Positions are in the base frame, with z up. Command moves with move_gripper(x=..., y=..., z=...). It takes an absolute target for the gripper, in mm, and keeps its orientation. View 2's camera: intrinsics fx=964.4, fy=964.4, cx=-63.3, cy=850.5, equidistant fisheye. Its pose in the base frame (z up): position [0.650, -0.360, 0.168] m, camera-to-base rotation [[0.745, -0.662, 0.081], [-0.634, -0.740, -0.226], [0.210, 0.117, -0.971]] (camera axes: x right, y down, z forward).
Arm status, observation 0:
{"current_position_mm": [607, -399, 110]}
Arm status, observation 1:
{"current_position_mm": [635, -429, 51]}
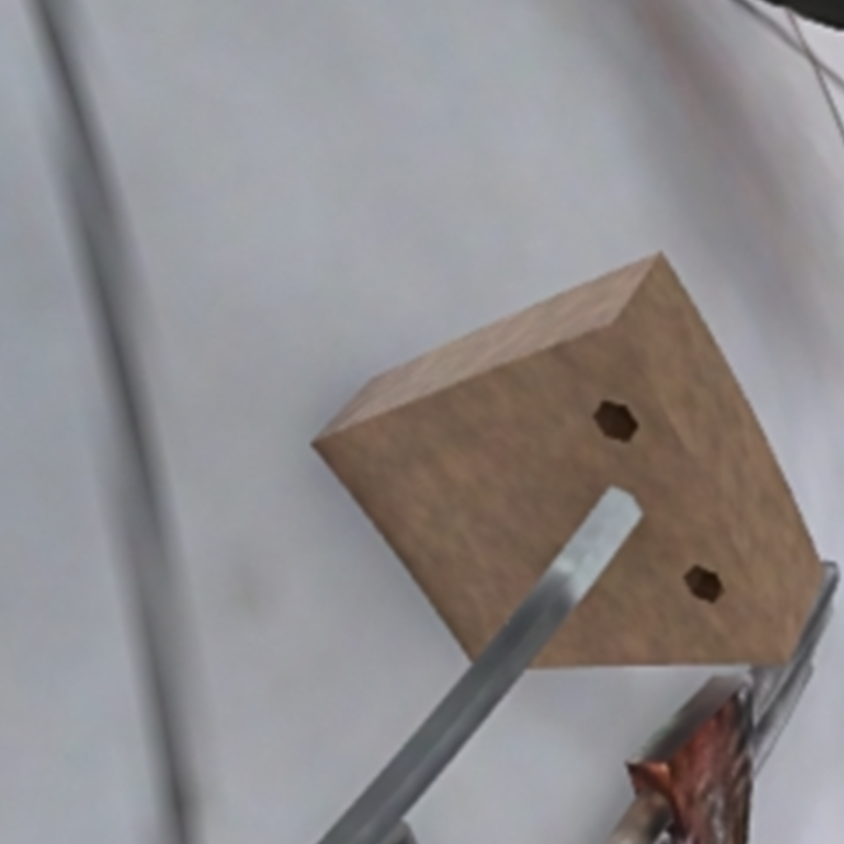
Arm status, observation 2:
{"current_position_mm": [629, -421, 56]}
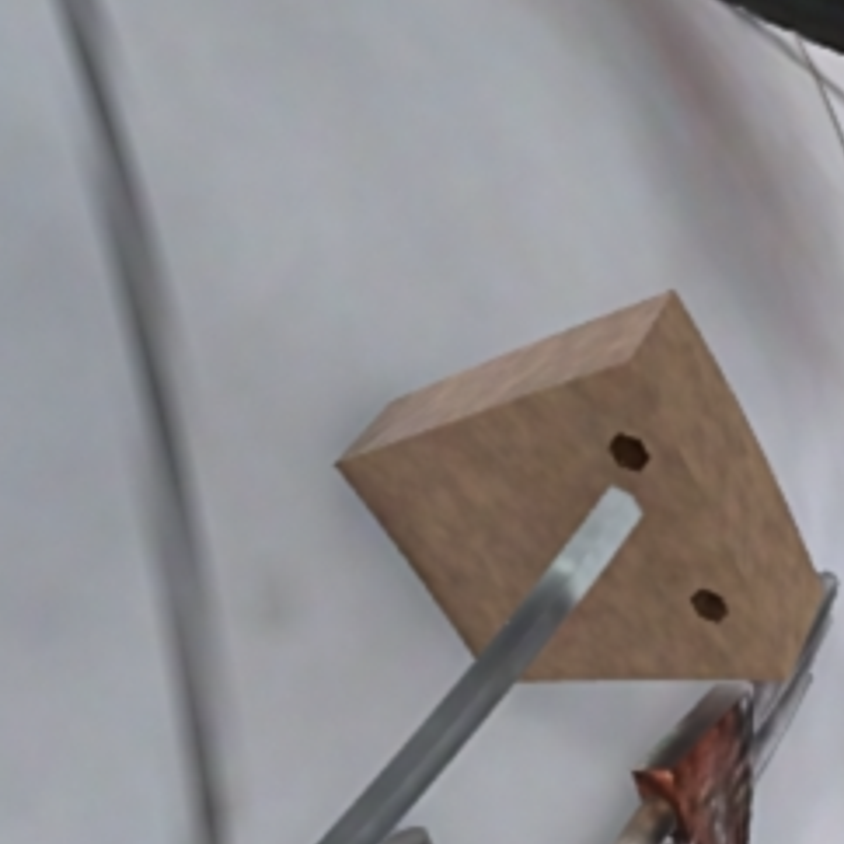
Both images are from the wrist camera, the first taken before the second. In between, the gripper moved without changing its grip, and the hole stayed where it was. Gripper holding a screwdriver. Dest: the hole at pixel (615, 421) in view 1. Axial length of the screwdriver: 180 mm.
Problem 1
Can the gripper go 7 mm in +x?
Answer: move_gripper(x=636, y=-421, z=56)
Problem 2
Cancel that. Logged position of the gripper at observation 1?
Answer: [635, -429, 51]
